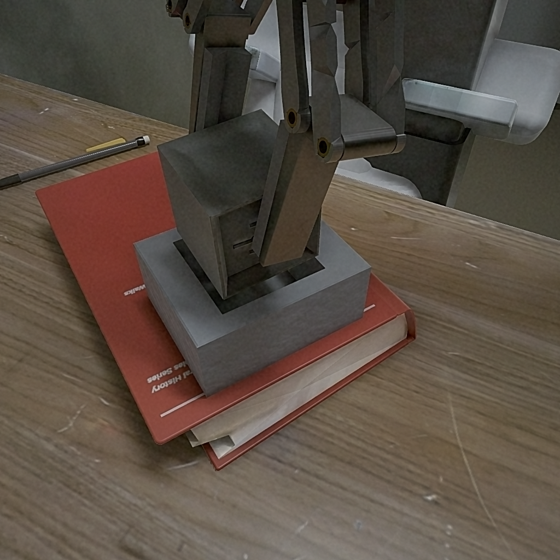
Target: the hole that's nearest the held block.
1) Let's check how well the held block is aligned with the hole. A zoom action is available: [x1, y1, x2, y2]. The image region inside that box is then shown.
[80, 80, 390, 390]
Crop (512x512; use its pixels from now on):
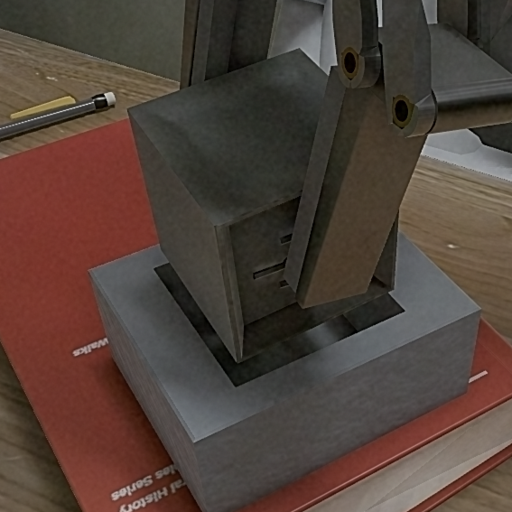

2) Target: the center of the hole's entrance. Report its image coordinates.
[276, 289]

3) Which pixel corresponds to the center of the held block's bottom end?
[274, 268]

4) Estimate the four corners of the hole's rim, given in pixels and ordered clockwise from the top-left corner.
[152, 268], [308, 209], [405, 311], [235, 387]

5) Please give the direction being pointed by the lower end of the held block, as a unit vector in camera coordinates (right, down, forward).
[0.02, 0.63, 0.78]

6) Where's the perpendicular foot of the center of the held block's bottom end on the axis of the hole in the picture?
[274, 271]

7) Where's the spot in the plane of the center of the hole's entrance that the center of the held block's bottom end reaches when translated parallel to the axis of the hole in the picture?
[276, 286]

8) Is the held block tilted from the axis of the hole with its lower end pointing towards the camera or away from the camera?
away

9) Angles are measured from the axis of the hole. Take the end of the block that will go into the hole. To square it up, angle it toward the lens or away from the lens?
Toward the lens

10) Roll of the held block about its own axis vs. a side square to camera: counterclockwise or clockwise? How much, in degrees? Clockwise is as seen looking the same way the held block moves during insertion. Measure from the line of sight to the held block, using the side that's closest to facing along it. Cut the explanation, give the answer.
counterclockwise, 25°

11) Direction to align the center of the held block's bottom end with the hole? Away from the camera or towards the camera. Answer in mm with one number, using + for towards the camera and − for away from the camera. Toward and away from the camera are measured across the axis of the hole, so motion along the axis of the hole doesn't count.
1.3

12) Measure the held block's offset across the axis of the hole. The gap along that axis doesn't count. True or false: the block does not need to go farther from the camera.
True

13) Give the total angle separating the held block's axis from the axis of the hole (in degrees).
5°
